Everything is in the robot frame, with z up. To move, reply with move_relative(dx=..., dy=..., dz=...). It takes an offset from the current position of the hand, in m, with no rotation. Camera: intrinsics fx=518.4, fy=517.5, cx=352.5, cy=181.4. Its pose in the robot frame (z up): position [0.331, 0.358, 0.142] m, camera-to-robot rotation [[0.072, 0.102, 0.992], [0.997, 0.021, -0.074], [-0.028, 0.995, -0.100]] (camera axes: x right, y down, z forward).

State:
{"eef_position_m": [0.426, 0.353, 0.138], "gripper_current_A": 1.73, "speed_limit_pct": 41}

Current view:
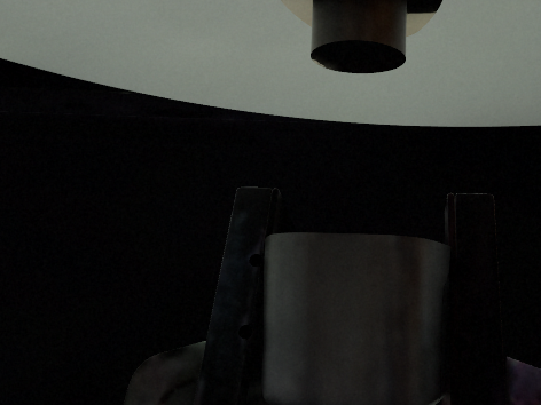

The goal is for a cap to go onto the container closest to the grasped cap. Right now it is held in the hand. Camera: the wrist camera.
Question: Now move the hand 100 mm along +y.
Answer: move_relative(dx=0.000, dy=0.100, dz=0.000)

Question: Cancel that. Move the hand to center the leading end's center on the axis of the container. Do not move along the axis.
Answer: move_relative(dx=0.005, dy=-0.002, dz=0.000)
